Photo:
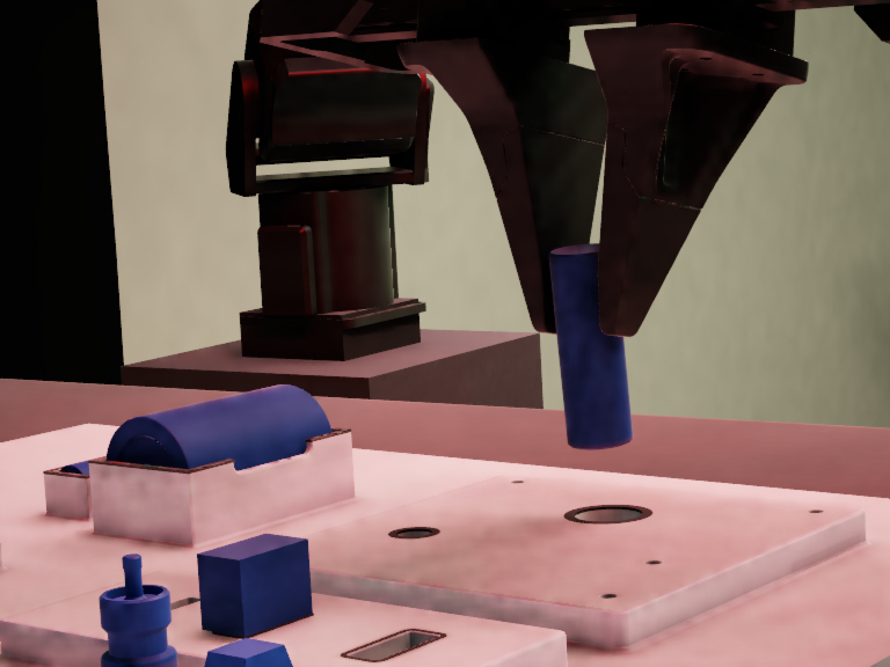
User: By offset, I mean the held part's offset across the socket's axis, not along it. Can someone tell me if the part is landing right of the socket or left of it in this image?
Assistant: It's landing left of it.

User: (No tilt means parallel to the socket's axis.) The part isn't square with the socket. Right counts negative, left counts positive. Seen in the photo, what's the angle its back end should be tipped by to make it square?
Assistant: -3°

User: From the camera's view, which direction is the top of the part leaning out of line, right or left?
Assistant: Left

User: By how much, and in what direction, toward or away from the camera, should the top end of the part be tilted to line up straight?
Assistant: 3° away from the camera

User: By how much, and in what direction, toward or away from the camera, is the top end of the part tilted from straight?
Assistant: 3° toward the camera

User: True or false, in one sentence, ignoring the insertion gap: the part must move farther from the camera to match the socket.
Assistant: False, it must not move farther from the camera.
